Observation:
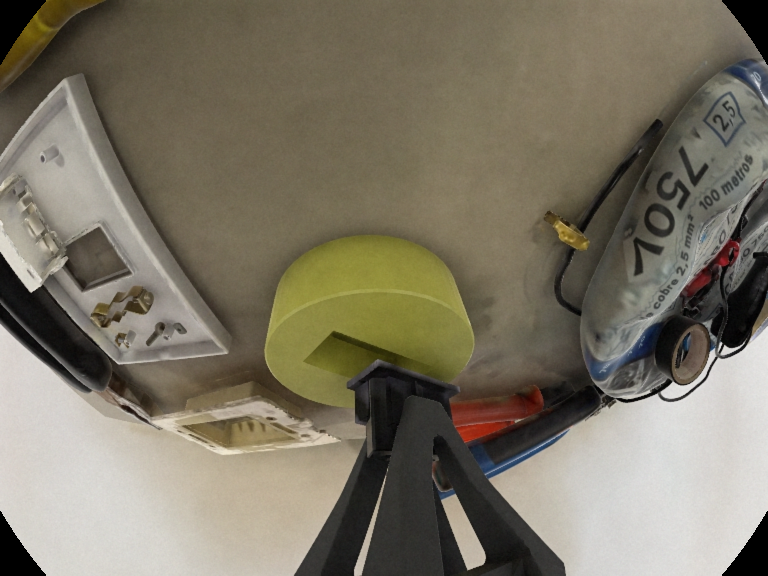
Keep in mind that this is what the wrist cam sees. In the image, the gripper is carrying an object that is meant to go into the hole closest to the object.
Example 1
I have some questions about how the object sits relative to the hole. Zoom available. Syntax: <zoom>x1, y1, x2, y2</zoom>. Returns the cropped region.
<zoom>200, 190, 540, 530</zoom>
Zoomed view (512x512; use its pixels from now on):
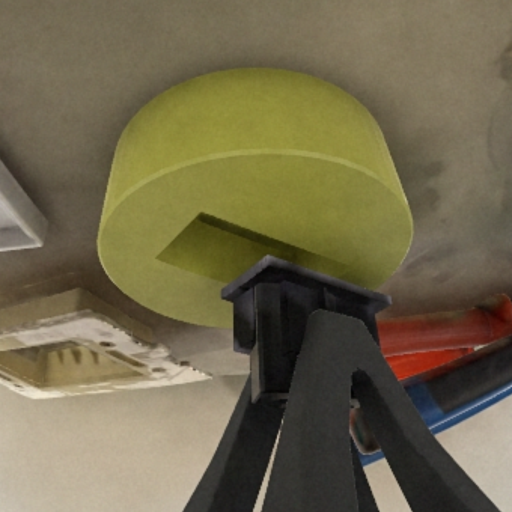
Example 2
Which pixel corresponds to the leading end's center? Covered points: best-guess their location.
(310,294)
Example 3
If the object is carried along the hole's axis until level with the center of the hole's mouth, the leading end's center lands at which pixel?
(307,278)
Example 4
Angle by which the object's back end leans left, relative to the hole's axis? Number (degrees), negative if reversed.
+1
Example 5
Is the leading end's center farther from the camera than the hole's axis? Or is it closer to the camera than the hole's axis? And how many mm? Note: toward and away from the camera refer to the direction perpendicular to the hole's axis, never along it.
8.7 mm farther
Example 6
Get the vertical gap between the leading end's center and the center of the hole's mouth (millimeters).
4.8
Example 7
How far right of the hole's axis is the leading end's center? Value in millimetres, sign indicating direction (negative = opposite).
+11.6
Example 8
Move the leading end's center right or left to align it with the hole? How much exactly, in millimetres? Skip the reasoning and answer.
11.6 mm left
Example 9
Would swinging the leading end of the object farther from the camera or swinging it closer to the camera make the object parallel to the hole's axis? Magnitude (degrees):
0°
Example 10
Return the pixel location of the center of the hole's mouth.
(257,265)
